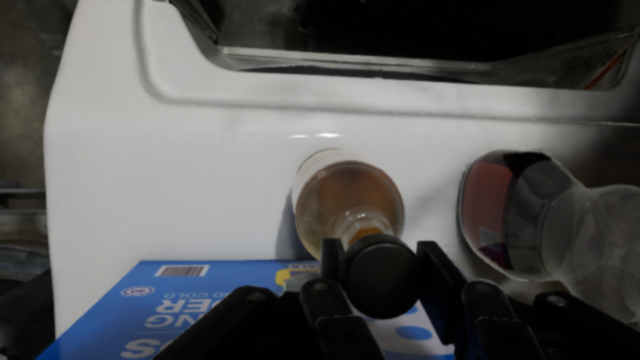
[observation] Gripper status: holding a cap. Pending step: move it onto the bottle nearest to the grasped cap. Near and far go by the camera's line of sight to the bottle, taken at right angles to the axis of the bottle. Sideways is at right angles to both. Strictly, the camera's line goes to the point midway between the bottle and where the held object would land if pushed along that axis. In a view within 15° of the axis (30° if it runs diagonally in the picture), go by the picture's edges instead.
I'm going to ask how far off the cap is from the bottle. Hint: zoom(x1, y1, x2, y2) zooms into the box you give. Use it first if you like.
zoom(290, 190, 450, 350)
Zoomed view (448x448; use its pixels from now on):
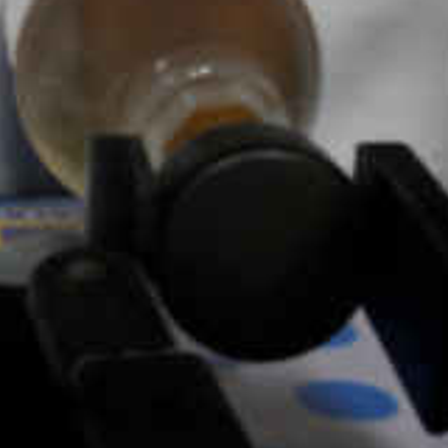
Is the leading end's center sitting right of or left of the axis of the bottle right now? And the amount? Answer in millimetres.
1.7 mm left
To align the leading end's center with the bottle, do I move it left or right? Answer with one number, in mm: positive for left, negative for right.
-1.7
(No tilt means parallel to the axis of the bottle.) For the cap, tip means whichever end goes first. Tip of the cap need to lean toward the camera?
Yes
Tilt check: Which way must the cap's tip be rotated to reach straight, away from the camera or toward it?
The tip must be rotated 5° toward the camera.
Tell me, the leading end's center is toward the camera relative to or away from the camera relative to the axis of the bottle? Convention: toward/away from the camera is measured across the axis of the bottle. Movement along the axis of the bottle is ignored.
Toward
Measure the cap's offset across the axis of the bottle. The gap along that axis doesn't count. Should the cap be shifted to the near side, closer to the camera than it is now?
No
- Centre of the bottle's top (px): (225, 166)
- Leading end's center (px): (247, 226)
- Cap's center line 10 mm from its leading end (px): (260, 248)
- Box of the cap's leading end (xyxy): [139, 119, 354, 332]
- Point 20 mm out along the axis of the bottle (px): (250, 208)
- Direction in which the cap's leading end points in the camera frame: [-0.04, -0.07, 1.00]
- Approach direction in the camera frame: [-0.06, -0.15, 0.99]
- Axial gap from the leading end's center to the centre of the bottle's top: 32.1 mm
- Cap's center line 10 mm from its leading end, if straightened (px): (262, 254)
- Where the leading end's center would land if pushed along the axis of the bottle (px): (208, 157)
